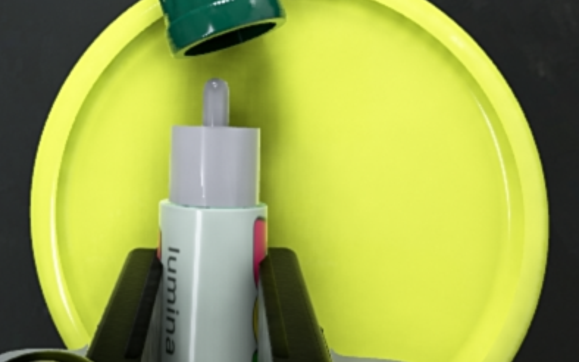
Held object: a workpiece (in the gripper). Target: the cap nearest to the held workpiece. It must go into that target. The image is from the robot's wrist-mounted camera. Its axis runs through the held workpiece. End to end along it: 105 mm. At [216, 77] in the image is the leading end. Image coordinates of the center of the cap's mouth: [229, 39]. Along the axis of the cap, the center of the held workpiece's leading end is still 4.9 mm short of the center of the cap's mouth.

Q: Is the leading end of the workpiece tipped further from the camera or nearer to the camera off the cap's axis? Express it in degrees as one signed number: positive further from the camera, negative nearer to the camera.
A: 0
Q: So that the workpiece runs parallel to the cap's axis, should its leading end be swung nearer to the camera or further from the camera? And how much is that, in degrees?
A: 0 deg
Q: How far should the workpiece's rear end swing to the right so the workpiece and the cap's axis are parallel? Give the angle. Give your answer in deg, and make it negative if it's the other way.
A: +19
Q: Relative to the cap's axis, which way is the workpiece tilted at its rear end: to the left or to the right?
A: Left
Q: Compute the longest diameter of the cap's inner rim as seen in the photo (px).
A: 97
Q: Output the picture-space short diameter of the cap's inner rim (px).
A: 15
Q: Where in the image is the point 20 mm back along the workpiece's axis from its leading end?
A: [214, 211]
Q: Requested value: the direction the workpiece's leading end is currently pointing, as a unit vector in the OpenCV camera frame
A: [0.02, -0.99, 0.11]
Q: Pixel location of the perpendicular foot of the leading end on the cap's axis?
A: [239, 69]
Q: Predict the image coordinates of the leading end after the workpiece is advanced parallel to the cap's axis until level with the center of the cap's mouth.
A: [206, 47]
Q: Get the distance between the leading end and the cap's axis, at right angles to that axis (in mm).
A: 4
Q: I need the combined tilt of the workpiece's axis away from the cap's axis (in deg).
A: 19
